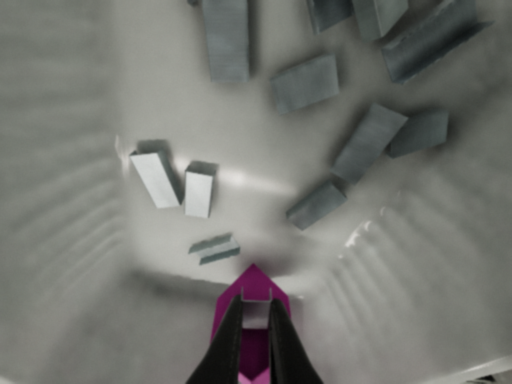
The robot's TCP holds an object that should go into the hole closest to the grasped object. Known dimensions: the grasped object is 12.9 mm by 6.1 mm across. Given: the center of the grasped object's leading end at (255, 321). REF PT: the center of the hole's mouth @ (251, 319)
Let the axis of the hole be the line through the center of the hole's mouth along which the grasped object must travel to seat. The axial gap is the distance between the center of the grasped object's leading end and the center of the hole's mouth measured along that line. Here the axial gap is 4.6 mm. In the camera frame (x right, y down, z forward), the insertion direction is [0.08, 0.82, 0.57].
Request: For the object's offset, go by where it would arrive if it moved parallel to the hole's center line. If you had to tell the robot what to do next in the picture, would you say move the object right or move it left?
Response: I'd say move it left.

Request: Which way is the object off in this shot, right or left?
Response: It's off to the right.

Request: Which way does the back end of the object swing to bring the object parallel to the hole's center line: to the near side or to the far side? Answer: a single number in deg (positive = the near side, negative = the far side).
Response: -2

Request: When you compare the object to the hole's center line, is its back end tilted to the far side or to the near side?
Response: Near side

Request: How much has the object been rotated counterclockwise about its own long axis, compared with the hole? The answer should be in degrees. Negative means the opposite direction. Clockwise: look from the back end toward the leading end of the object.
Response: -1

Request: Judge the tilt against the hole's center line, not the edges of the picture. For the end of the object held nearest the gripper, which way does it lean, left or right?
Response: right

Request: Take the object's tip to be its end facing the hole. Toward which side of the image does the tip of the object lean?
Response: Left

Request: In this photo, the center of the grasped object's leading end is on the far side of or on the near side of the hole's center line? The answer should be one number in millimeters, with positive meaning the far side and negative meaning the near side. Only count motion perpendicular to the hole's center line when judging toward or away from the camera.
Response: -3.2

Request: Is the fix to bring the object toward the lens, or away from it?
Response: Away from the lens, 3.2 mm.
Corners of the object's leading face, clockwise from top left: (243, 314), (267, 315), (268, 328), (242, 328)
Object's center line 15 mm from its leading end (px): (255, 308)
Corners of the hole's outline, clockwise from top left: (237, 310), (266, 310), (267, 329), (236, 330)
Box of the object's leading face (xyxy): [242, 314, 268, 328]
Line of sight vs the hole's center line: 22 deg
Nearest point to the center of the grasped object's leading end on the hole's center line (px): (251, 316)
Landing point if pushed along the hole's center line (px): (255, 325)
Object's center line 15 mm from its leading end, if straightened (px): (252, 308)
